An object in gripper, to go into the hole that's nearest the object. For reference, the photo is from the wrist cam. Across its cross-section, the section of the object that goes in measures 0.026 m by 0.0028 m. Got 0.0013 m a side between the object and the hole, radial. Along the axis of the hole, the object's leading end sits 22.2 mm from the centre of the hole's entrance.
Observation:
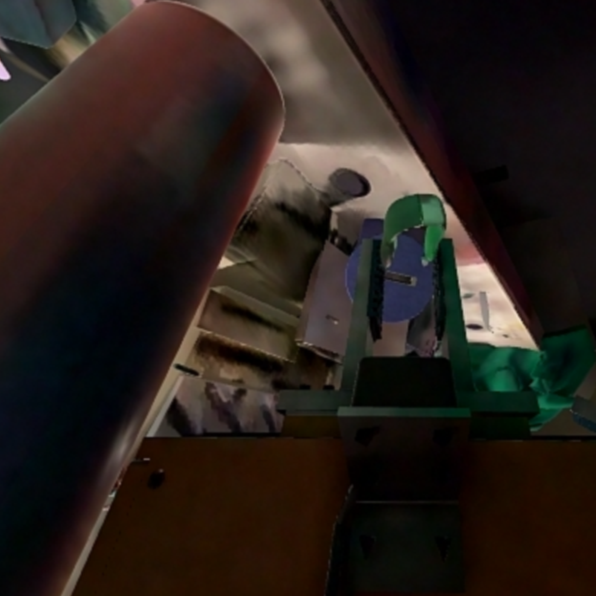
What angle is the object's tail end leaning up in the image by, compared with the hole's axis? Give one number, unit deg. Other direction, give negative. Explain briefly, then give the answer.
Leading end at (404, 269)
50 mm back along its center line: (408, 254)
If it were straight, that would be at (419, 253)
The difference has a component of 1.6 px down in the image
At about 2.07 px/mm, that's 1.6 / 2.07 = 0.8 mm
Its tail end leans asin(0.8 / 50) = 1° that way, so its leading end points up in the image
Answer: -1

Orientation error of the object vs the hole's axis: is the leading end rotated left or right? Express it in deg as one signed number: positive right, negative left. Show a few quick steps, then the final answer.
Leading end at (404, 269)
50 mm back along its center line: (408, 254)
If it were straight, that would be at (419, 253)
The difference has a component of 10.7 px left
At about 2.09 px/mm, that's 10.7 / 2.09 = 5.1 mm
Its tail end leans asin(5.1 / 50) = 6° that way, so its leading end points right
Answer: 6

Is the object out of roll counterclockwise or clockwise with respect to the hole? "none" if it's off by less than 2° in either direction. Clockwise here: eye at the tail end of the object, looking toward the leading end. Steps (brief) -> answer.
Across its leading end, its midline runs from (385, 272) to (424, 266)
Matched to the hole, that would run from (385, 265) to (423, 273)
So it's rolled about 21° counterclockwise
Answer: counterclockwise

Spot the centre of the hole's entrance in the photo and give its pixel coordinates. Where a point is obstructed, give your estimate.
(391, 276)

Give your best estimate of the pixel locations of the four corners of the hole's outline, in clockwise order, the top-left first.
(372, 268), (412, 277), (410, 284), (370, 275)

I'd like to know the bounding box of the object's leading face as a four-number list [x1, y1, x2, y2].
[385, 265, 423, 273]

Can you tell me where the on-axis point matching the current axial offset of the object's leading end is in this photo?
(395, 272)
